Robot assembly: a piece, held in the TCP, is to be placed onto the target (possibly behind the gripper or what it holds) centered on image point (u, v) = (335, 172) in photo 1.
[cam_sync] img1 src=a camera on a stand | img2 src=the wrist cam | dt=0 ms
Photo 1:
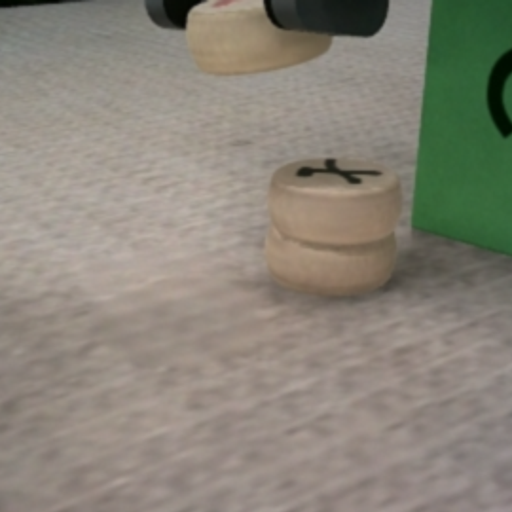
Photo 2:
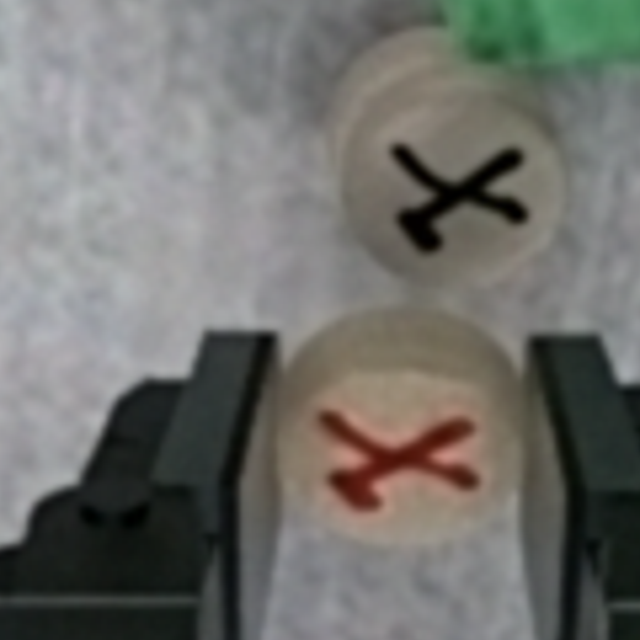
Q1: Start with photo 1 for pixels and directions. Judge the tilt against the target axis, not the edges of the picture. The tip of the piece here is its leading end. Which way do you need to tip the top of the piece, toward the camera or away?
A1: away

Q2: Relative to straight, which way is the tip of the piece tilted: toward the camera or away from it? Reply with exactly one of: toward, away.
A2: away

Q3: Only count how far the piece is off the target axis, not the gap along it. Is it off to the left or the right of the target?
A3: left

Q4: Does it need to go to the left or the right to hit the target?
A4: right

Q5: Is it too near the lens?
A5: Yes

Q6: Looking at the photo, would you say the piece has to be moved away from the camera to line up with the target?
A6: Yes

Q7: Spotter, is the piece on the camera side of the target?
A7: Yes

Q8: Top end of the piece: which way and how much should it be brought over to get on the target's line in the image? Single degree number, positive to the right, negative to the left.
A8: 8.6°
